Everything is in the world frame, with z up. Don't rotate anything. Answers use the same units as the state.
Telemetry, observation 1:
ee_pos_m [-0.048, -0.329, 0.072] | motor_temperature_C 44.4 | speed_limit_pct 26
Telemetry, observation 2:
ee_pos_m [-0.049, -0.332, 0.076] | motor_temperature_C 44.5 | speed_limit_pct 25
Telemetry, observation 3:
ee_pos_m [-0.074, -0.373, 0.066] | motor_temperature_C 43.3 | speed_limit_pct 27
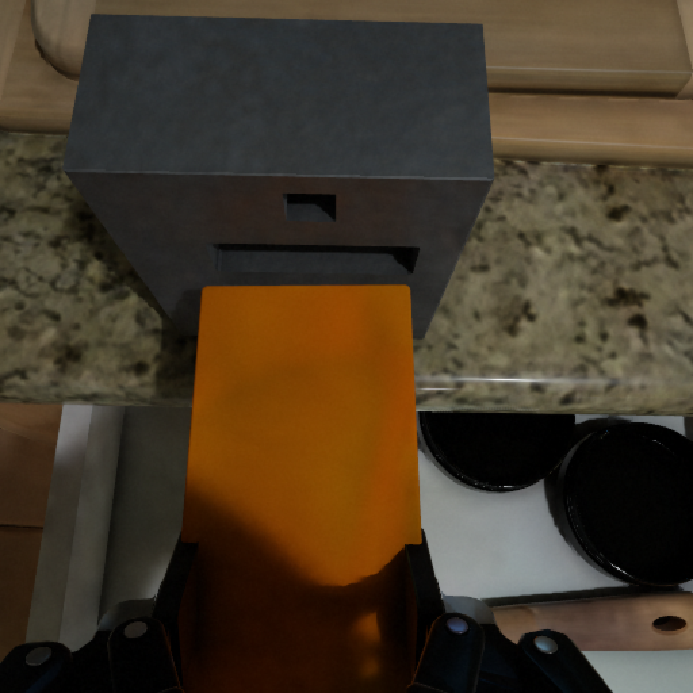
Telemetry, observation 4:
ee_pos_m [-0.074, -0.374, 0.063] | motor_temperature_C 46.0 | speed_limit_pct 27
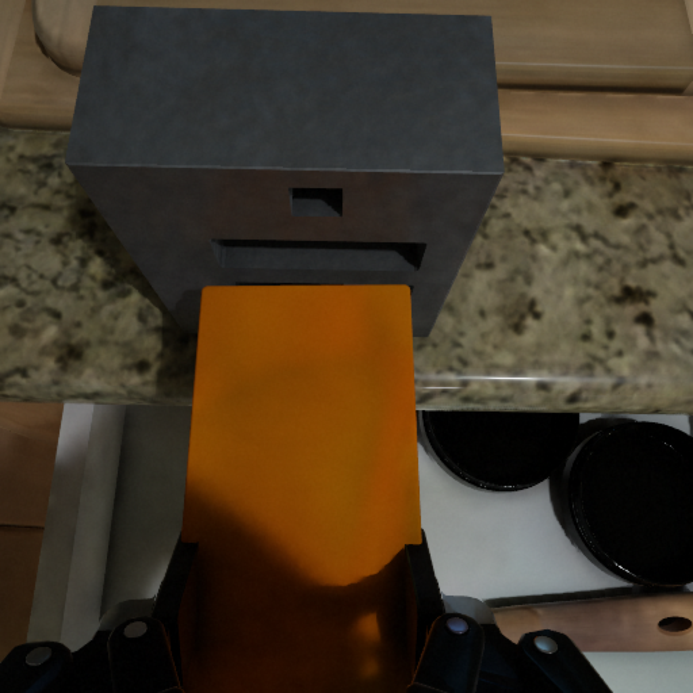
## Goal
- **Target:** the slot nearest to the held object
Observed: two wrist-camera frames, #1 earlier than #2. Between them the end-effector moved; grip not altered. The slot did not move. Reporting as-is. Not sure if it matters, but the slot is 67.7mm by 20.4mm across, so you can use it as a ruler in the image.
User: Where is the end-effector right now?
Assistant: [-0.074, -0.374, 0.063]

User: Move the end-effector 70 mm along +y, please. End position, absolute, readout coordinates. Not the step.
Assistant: [-0.074, -0.304, 0.063]

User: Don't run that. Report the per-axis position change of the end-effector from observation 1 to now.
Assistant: [-0.026, -0.045, -0.009]
